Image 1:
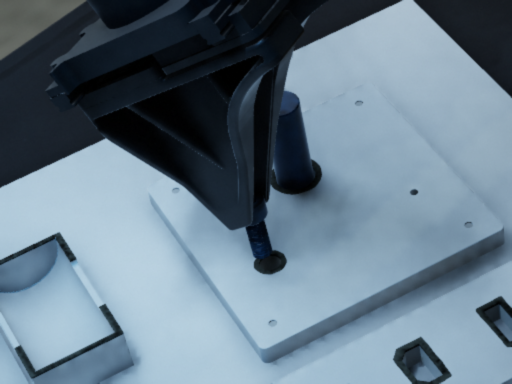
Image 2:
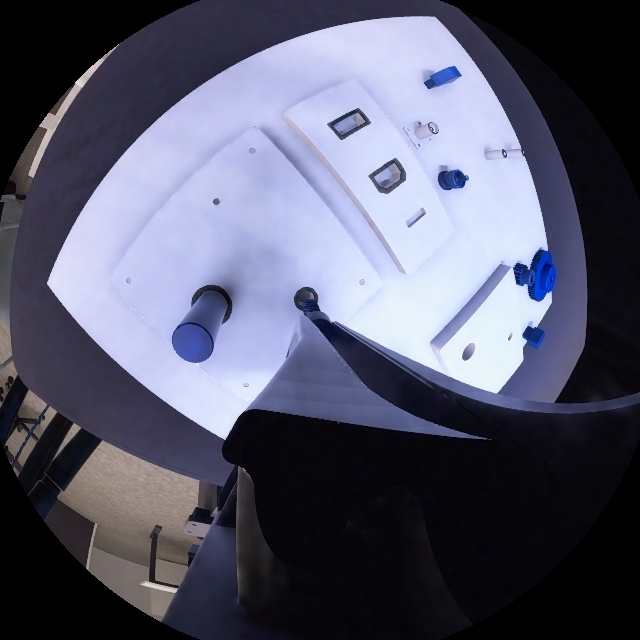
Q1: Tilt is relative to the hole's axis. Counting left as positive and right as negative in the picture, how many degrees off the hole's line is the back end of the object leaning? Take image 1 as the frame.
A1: 1.9°
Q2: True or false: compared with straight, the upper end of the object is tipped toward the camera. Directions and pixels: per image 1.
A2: False
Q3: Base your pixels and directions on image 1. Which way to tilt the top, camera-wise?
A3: Toward the camera.
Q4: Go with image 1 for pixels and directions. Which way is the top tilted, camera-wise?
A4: Away from the camera.
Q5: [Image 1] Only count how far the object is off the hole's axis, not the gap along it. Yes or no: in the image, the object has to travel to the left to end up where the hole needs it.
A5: No
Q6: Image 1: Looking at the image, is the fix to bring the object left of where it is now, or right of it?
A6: The fix is to bring it right.
